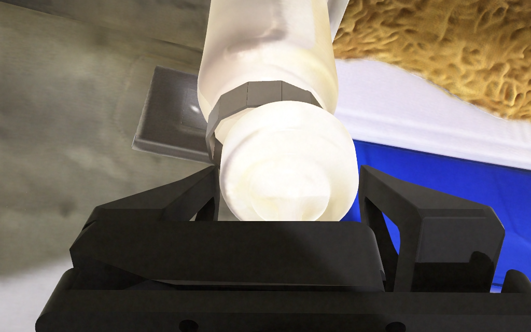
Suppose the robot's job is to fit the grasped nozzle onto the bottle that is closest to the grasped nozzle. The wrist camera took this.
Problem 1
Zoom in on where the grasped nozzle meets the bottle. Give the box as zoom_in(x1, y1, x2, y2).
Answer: zoom_in(160, 32, 460, 332)
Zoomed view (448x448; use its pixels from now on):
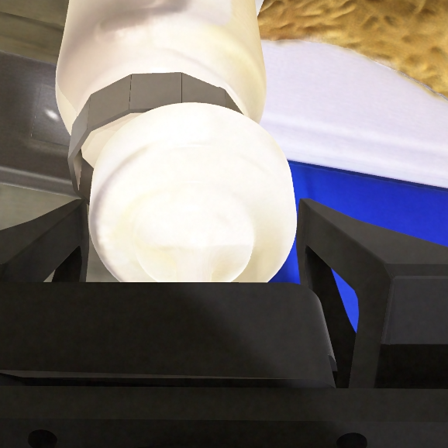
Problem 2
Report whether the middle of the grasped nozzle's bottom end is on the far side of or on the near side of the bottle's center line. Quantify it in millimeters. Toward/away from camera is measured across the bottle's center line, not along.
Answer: 0 mm
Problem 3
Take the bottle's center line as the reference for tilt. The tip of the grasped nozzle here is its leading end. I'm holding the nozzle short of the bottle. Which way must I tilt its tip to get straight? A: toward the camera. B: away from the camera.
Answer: A
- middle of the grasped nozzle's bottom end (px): (192, 191)
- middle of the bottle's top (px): (159, 175)
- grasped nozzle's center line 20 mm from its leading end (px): (193, 241)
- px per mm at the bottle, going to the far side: 2.5
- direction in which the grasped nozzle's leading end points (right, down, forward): [0.03, -0.63, 0.77]
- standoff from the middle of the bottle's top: 6 mm
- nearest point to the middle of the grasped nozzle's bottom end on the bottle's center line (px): (159, 190)
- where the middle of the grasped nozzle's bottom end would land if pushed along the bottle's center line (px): (191, 175)
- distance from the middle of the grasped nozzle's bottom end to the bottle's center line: 9 mm
